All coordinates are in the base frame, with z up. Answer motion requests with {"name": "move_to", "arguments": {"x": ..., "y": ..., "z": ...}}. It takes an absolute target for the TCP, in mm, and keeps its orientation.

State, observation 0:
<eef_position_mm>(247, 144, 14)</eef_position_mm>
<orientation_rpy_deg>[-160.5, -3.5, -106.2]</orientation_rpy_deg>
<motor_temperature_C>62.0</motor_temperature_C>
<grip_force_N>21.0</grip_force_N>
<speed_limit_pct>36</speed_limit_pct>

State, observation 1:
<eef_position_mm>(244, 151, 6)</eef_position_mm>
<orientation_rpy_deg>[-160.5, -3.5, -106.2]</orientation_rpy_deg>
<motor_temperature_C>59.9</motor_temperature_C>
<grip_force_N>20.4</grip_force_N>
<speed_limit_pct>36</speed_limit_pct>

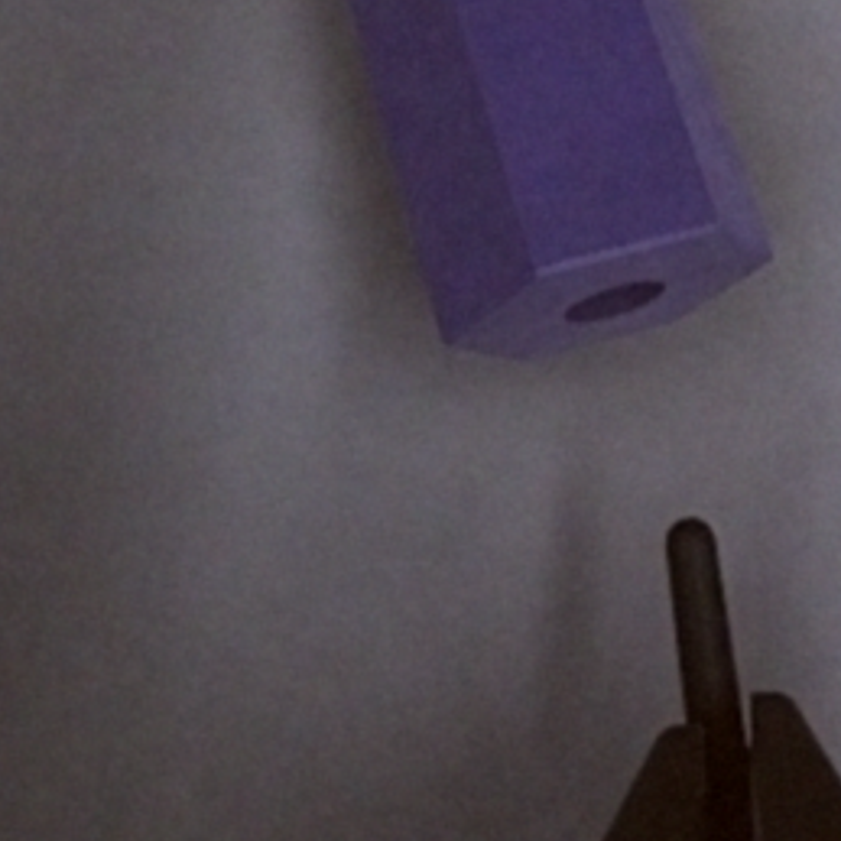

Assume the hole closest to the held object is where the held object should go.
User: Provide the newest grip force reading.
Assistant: 20.4 N

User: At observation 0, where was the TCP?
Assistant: (247, 144, 14)
